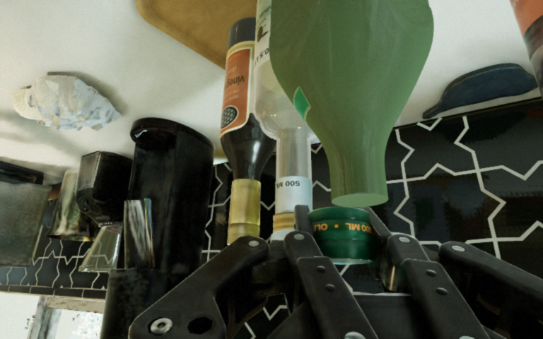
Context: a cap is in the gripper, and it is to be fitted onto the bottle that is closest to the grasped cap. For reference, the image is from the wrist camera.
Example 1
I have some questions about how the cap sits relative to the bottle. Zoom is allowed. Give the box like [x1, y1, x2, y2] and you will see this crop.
[250, 140, 410, 300]
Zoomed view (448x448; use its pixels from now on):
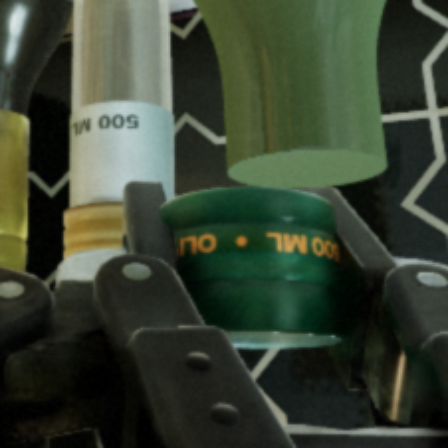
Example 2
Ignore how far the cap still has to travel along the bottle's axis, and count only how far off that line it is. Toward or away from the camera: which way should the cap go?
Toward the camera
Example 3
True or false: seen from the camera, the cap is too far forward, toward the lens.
False
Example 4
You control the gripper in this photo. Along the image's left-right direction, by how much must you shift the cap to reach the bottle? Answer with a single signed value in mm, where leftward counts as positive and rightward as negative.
-10.6 mm
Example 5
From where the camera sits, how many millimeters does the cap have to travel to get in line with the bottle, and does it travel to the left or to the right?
10.6 mm, to the right
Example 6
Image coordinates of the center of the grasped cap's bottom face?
(244, 207)
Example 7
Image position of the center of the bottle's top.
(305, 170)
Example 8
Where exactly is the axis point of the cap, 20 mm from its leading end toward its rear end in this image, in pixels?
(250, 321)
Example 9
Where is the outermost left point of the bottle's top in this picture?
(226, 173)
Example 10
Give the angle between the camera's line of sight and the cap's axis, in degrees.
76°
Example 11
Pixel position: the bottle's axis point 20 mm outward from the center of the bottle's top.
(316, 294)
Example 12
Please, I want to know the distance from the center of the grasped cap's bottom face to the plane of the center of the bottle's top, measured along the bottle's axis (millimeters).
3.1 mm
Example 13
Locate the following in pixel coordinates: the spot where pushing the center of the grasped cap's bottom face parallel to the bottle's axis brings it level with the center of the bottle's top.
(243, 190)
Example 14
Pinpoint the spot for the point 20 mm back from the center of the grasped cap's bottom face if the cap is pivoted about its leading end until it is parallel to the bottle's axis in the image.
(251, 322)
